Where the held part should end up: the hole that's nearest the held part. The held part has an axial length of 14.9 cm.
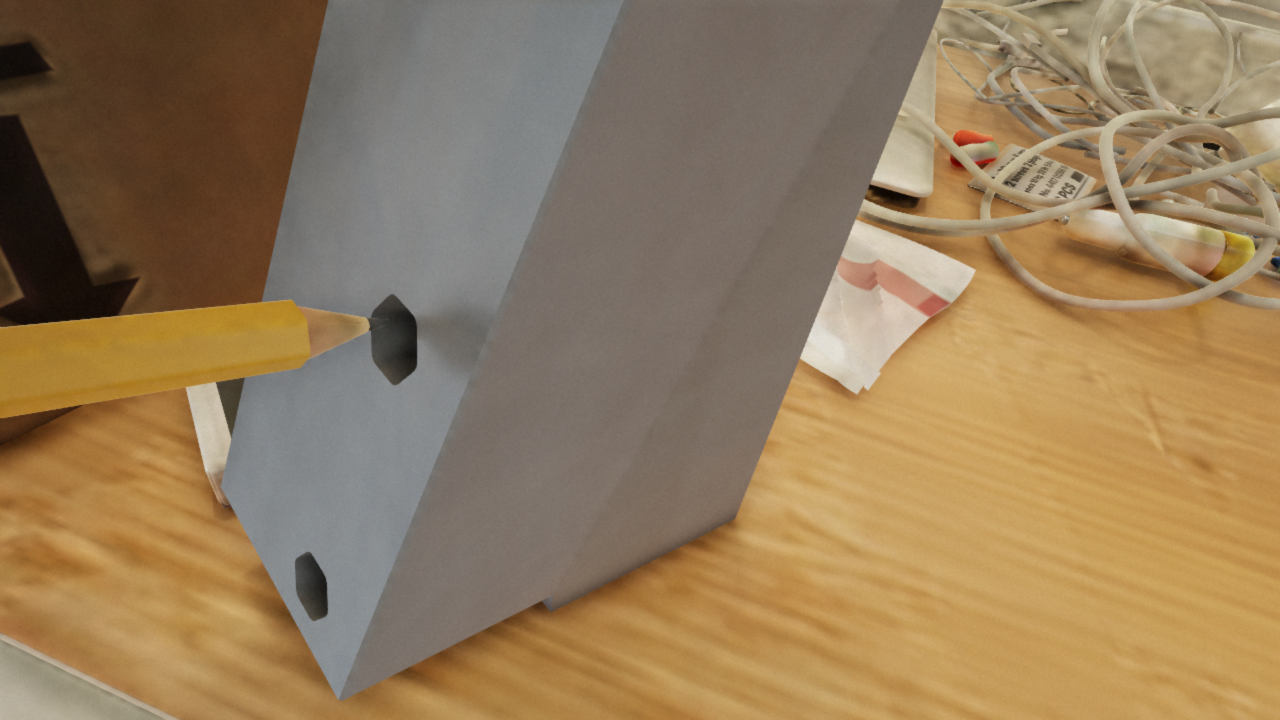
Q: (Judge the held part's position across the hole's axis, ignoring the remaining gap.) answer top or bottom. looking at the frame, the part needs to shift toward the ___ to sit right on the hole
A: bottom

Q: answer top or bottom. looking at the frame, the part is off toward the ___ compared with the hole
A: top

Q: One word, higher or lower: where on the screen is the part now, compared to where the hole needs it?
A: higher

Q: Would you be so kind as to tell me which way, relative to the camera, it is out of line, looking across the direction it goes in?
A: Toward the camera

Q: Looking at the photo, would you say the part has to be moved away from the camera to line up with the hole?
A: Yes

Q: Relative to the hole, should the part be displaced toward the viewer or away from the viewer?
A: Away from the viewer

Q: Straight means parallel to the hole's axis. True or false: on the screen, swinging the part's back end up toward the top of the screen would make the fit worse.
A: False

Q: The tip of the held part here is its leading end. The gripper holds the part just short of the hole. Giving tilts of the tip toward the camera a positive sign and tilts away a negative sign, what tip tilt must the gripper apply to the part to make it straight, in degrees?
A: -3°
